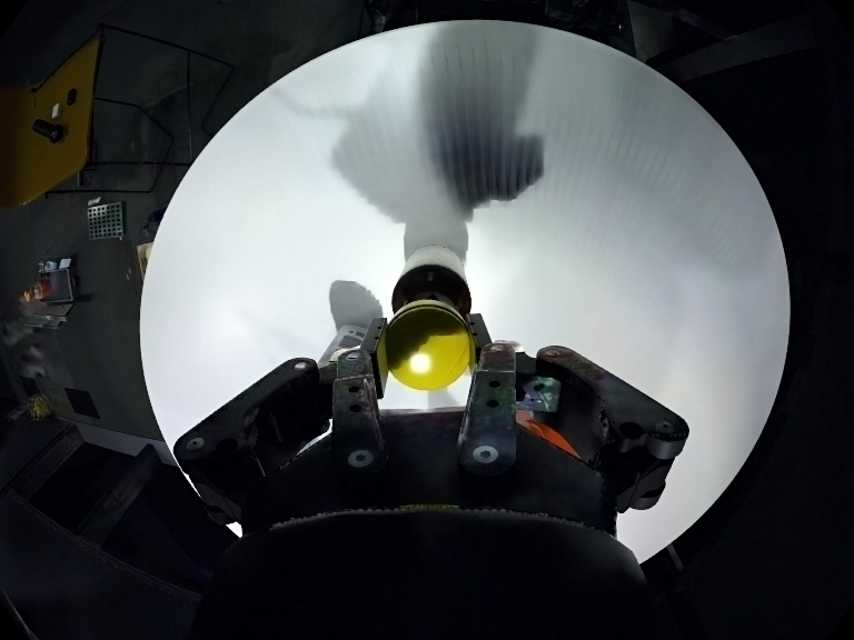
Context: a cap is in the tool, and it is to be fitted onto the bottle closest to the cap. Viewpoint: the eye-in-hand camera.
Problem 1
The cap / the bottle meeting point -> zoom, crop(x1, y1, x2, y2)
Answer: crop(350, 250, 490, 390)
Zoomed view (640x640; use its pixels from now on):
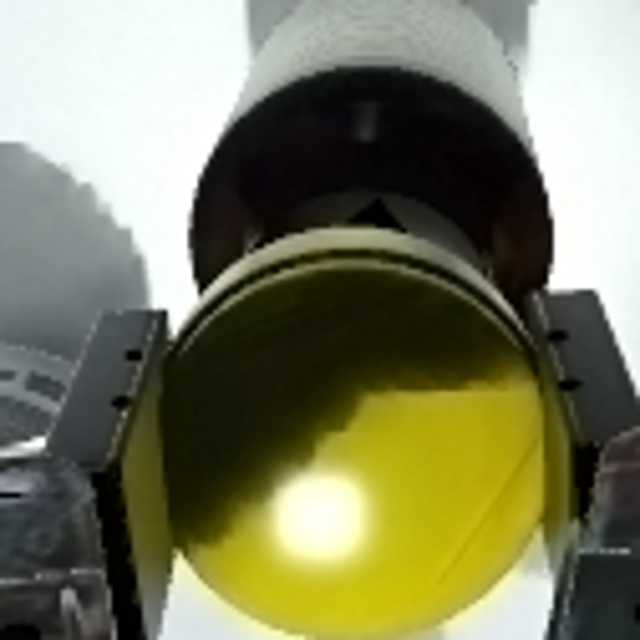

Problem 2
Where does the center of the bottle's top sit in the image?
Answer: (364, 315)

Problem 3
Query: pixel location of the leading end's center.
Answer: (351, 414)

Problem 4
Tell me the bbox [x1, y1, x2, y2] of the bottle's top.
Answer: [234, 189, 494, 433]

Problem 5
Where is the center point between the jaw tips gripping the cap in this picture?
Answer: (351, 388)

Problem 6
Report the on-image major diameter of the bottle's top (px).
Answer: 263

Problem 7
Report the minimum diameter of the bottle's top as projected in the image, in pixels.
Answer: 243

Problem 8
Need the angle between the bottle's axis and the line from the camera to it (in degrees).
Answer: 21

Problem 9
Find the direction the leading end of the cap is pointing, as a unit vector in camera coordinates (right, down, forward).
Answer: [-0.01, -0.28, 0.96]

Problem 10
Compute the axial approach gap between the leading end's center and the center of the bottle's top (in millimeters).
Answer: 28.6

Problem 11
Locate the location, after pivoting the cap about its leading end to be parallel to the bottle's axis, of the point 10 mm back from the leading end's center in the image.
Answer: (346, 456)
